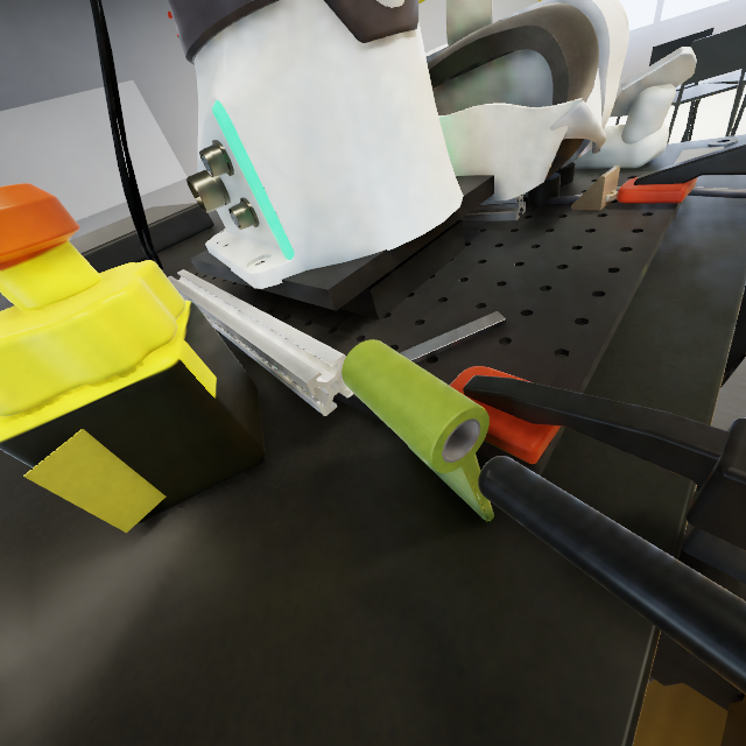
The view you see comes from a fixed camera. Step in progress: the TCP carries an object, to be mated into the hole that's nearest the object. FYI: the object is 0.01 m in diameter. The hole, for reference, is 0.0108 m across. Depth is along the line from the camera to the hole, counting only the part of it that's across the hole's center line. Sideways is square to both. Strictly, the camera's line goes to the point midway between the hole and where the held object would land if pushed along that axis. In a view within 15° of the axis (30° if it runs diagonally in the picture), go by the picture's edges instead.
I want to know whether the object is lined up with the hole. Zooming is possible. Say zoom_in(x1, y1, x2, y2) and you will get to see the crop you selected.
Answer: zoom_in(390, 370, 670, 650)
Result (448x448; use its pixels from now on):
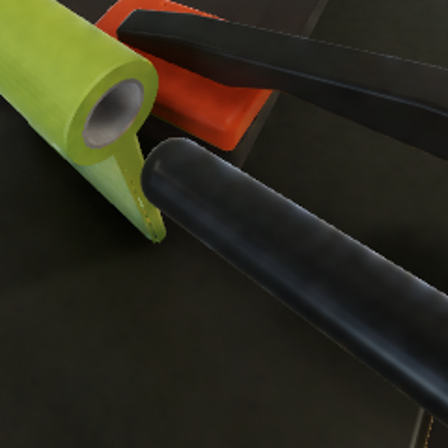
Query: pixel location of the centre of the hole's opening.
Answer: (114, 114)
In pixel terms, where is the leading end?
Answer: (155, 160)
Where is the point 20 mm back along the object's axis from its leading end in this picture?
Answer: (307, 264)
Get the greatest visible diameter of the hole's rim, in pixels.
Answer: 74
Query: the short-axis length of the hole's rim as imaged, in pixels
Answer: 37
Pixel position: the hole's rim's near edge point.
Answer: (99, 102)
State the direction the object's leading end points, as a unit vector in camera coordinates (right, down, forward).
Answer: [-0.58, -0.35, 0.74]
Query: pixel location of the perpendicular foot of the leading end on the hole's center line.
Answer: (158, 149)
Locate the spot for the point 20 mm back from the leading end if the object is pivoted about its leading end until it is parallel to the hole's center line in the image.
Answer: (298, 277)
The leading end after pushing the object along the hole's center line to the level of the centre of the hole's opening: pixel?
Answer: (111, 125)
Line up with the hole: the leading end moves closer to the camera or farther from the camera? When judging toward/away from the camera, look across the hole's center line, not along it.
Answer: Closer
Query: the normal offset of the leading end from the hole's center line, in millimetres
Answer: 2.1
